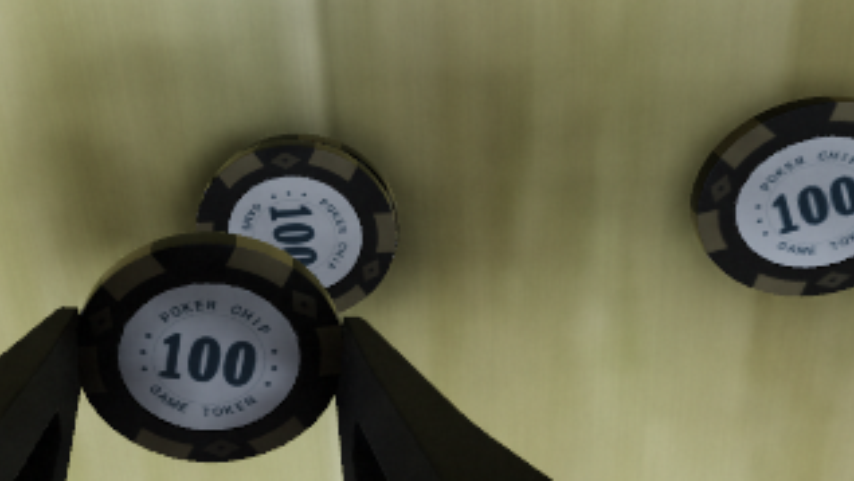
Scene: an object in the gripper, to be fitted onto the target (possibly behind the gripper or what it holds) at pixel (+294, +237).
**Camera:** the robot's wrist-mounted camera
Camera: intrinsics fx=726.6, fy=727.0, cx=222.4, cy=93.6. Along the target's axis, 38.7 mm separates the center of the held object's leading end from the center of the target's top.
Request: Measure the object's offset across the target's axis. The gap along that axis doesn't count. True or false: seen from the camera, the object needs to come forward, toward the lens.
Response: False

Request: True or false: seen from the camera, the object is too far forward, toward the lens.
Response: True

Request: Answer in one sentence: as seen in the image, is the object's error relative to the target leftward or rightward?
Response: Its error is leftward.

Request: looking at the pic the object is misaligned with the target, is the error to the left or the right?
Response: to the left

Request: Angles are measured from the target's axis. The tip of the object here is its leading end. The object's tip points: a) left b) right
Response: a

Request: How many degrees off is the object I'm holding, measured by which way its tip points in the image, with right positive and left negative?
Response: -7°

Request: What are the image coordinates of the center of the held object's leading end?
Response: (209, 345)

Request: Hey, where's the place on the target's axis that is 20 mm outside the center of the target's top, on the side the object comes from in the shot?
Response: (288, 297)

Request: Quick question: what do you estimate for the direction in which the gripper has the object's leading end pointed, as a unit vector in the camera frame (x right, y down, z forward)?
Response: [0.01, -0.35, 0.94]
